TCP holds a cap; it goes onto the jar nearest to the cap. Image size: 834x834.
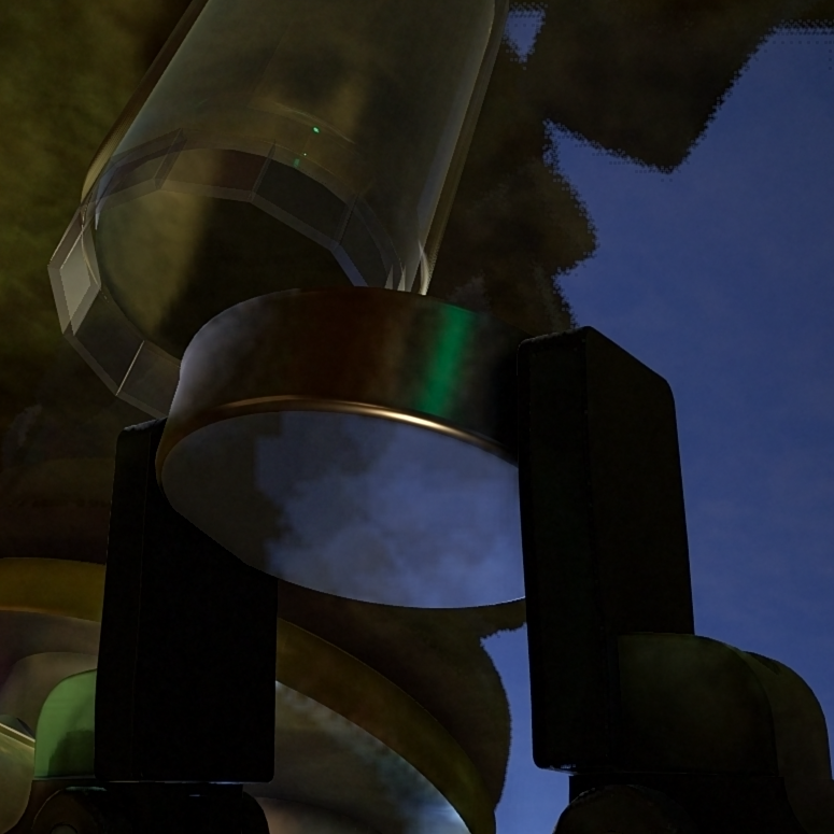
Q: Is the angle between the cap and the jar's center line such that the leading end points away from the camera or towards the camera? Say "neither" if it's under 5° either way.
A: Towards
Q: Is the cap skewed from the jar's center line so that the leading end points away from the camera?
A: No
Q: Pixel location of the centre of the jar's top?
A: (216, 327)
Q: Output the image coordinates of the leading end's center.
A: (388, 413)
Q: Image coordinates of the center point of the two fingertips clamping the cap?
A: (374, 385)
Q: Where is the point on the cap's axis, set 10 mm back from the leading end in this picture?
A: (370, 497)
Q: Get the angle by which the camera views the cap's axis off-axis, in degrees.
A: 60°
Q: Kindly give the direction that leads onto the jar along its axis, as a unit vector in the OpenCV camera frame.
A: [0.24, -0.70, 0.67]
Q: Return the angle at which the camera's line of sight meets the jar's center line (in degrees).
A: 46°
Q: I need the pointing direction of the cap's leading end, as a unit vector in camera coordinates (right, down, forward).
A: [0.20, -0.84, 0.49]
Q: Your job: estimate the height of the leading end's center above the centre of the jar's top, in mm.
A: 5.7 mm
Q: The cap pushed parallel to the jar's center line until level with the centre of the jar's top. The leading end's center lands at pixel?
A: (399, 377)
